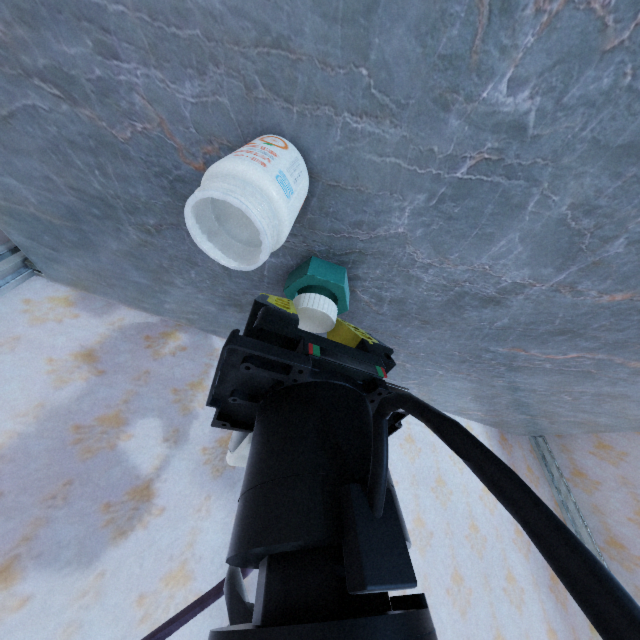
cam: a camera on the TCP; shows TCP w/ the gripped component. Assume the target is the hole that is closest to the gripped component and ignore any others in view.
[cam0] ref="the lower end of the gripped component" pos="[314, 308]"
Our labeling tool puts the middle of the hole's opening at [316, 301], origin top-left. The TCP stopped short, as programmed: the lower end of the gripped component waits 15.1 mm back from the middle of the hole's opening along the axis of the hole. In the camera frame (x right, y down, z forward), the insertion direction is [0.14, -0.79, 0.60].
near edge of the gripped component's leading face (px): [317, 293]
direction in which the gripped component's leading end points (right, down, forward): [0.18, -0.83, 0.53]
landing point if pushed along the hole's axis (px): [317, 296]
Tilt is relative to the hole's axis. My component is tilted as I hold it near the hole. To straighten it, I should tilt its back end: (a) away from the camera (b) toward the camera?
b
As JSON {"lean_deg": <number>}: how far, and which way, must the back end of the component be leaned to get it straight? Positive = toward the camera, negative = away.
{"lean_deg": 5}
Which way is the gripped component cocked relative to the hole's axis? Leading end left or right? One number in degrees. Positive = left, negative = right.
-2
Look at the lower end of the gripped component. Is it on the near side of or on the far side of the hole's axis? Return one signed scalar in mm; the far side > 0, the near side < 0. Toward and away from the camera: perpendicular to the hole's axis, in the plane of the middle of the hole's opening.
-6.9
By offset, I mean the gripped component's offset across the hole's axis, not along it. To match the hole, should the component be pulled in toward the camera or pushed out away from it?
Pushed out
